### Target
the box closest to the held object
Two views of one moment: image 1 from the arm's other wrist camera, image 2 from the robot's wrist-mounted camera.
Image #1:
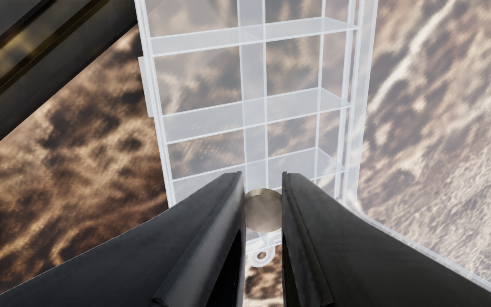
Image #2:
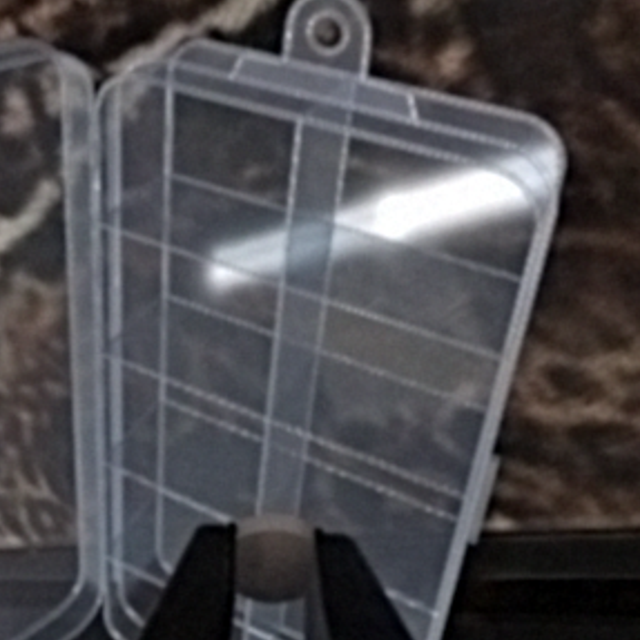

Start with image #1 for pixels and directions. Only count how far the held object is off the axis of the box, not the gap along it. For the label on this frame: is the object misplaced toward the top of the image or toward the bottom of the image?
Bottom
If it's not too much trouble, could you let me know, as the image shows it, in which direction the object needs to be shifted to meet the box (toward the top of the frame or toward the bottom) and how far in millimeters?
Toward the top of the frame, 20.7 mm
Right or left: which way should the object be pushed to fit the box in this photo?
It should be pushed to the left.
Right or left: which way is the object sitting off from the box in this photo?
right
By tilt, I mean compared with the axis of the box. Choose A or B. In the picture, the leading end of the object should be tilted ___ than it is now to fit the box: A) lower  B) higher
A
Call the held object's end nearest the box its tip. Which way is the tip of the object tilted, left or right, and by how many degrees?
Right, 26 degrees
